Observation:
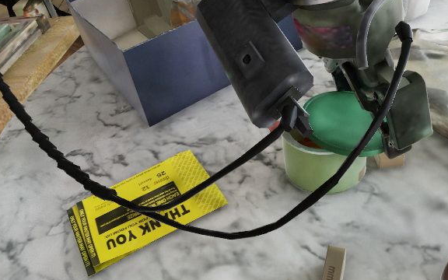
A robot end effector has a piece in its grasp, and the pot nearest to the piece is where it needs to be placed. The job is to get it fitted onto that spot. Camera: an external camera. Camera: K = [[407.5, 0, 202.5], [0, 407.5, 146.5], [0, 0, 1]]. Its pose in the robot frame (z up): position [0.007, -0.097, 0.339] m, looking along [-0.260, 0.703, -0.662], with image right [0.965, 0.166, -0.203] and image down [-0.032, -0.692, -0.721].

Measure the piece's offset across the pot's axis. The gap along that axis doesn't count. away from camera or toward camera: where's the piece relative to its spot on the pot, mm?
toward camera, 12.9 mm
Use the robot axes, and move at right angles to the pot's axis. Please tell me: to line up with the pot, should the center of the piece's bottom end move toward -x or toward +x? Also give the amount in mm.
21.2 mm -x
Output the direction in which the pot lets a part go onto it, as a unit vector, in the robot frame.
[0.00, 0.00, -1.00]
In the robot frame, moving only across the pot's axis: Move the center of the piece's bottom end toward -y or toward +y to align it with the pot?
+y
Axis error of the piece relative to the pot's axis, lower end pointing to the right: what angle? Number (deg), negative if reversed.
-10.2
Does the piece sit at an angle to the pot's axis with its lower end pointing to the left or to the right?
Left
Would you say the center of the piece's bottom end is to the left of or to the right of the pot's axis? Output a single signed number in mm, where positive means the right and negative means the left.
22.2
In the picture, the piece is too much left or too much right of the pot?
Too much right
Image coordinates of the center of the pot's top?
(323, 122)
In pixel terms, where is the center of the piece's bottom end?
(347, 123)
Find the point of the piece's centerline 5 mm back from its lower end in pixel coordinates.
(349, 119)
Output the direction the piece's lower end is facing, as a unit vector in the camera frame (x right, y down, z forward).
[0.02, 0.72, 0.69]
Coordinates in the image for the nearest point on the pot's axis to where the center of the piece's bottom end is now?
(323, 115)
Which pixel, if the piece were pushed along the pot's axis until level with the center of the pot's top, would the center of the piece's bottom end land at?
(347, 131)
